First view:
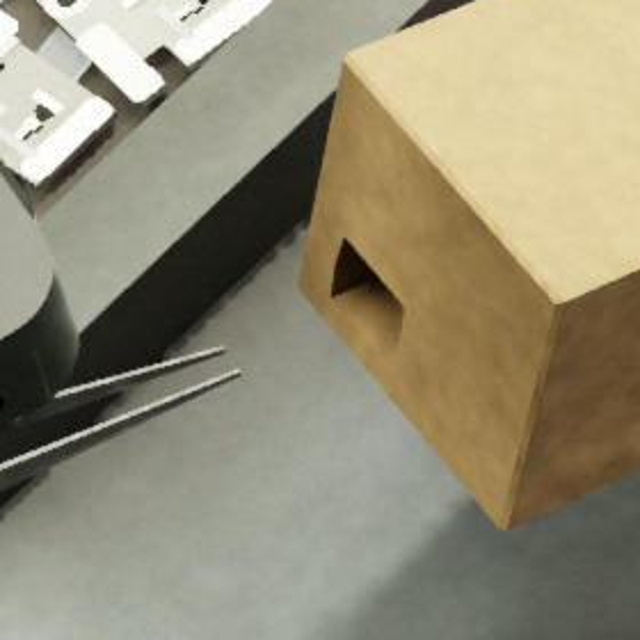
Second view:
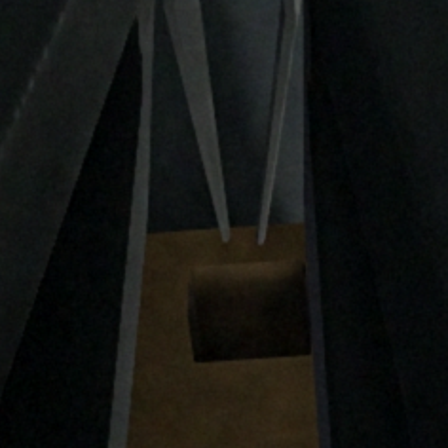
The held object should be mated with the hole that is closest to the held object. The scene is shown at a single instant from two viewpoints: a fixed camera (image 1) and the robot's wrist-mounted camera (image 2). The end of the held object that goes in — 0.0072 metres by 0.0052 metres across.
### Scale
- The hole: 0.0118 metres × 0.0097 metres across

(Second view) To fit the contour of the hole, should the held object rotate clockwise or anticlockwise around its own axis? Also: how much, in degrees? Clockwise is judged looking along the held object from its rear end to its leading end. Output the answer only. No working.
9° anticlockwise
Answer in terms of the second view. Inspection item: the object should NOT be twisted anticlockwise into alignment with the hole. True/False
False
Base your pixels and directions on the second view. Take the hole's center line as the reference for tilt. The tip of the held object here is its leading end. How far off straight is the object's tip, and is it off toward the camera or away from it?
2°, away from the camera
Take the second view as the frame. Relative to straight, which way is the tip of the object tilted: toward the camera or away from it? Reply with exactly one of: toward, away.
away
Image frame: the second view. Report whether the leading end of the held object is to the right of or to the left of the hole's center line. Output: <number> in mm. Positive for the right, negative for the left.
0.0
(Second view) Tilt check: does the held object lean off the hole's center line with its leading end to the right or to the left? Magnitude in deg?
1° left
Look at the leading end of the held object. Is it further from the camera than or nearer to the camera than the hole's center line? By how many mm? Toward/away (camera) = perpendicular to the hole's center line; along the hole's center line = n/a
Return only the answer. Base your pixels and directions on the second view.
0.0 mm
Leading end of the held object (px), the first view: (231, 361)
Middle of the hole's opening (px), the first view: (367, 302)
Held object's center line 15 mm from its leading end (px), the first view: (107, 408)
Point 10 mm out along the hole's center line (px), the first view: (287, 336)
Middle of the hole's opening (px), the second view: (249, 310)
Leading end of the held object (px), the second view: (243, 238)
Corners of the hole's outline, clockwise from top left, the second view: (185, 267), (307, 258), (315, 354), (190, 363)
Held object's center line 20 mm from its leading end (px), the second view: (241, 145)
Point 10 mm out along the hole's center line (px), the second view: (246, 269)
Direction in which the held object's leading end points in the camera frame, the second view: [0.06, 0.45, 0.89]
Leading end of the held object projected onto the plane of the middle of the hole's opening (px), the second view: (249, 311)
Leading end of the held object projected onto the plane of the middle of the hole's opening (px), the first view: (367, 302)
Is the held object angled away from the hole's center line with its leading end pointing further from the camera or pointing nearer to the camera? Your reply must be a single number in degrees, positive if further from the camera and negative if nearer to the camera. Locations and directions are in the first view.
1
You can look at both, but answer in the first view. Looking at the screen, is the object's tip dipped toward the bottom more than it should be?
Yes
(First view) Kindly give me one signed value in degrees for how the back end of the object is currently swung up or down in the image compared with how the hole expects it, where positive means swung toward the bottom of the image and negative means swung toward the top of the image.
-2°
